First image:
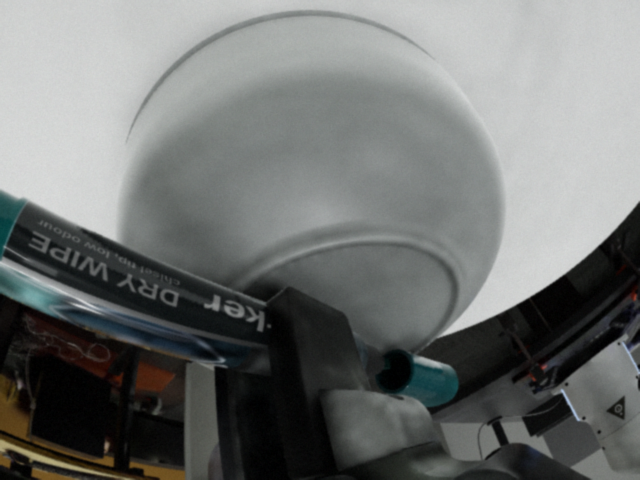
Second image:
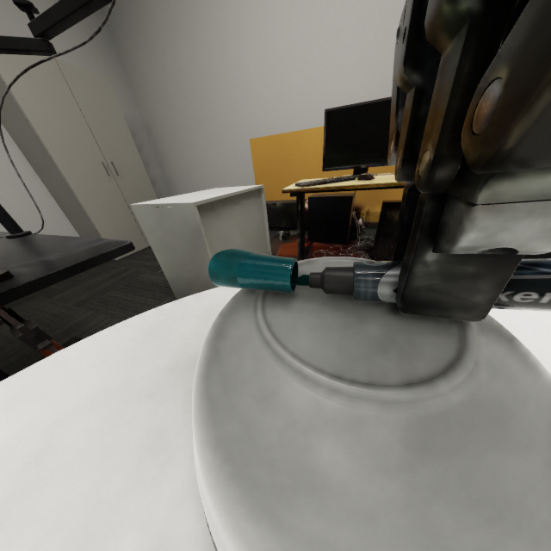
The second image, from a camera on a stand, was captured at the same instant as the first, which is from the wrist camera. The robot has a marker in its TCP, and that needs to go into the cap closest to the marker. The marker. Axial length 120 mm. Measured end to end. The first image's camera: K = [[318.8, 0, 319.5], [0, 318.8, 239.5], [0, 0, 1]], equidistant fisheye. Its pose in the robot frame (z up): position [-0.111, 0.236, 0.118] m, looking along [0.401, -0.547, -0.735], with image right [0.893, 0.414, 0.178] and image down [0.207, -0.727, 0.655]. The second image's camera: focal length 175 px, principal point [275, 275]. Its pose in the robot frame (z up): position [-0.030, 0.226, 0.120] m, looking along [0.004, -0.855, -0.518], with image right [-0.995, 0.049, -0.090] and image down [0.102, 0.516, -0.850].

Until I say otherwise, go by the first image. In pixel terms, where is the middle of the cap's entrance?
[393, 371]
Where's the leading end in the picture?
[386, 364]
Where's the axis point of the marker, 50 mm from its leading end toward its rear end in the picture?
[282, 342]
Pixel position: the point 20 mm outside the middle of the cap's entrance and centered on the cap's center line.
[359, 359]
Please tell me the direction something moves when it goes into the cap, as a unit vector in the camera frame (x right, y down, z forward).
[0.68, 0.47, 0.56]
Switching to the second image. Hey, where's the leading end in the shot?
[297, 280]
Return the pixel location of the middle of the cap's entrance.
[294, 276]
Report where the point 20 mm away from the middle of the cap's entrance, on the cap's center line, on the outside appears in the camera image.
[340, 281]
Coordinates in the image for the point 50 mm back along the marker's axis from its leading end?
[430, 283]
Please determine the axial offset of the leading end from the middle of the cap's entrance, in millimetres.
0.9 mm
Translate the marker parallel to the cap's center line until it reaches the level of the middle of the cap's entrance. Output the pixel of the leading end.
[295, 280]
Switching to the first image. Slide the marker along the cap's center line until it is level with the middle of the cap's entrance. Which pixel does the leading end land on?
[387, 365]
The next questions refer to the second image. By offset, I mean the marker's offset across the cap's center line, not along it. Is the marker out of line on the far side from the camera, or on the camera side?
On the far side from the camera, 3.1 mm.
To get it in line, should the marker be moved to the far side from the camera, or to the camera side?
To the camera side, 3.1 mm.
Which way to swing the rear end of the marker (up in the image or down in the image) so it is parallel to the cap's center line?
down
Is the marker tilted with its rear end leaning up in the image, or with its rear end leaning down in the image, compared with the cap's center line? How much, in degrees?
up, 6°
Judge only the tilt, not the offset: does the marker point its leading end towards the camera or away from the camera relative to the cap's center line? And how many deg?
away, 5°
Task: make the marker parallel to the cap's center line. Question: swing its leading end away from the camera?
no
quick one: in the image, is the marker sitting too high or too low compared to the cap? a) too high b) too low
b
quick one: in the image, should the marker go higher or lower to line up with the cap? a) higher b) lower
a
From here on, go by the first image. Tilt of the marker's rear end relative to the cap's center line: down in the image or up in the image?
down
